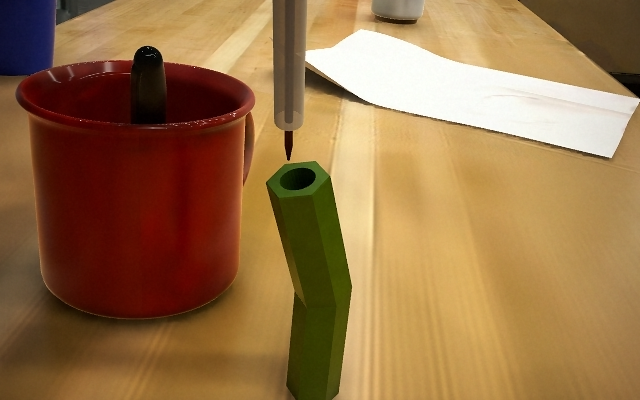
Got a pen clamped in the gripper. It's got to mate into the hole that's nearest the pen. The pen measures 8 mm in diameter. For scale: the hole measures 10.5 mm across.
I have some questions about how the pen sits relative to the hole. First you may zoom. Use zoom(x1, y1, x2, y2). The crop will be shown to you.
zoom(210, 70, 390, 250)
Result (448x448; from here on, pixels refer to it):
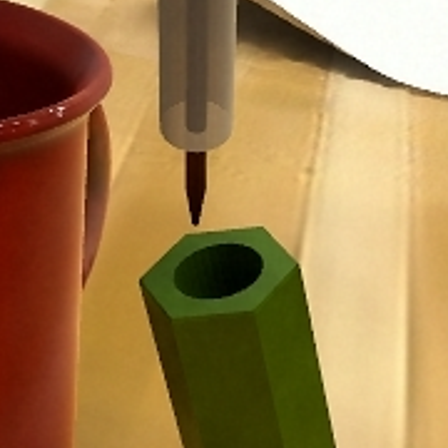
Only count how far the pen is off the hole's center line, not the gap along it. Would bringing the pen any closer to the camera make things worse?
No
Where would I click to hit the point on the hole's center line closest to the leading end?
x=213, y=249
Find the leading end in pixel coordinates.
x=195, y=223
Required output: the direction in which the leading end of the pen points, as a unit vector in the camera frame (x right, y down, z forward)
[-0.04, 0.62, 0.78]
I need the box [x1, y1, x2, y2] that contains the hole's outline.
[173, 243, 263, 299]
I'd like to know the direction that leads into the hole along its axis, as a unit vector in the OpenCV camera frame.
[0.17, 0.78, 0.61]
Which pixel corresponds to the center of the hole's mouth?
x=218, y=270
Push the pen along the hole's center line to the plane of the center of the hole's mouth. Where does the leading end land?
x=200, y=243
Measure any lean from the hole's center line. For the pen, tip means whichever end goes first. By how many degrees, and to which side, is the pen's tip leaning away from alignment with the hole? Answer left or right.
9 degrees, left
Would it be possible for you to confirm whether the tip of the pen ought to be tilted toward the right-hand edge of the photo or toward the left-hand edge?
It ought to be tilted toward the right-hand edge.
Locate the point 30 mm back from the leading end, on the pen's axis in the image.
x=196, y=29
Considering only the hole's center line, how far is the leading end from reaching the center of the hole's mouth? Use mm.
3 mm
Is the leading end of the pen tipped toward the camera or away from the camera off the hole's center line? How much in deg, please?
away, 15°
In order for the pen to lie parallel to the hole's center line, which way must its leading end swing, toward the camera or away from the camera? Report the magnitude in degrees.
toward, 15°
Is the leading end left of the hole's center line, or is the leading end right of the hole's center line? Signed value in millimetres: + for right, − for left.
-1
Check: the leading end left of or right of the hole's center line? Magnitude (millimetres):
left, 1 mm
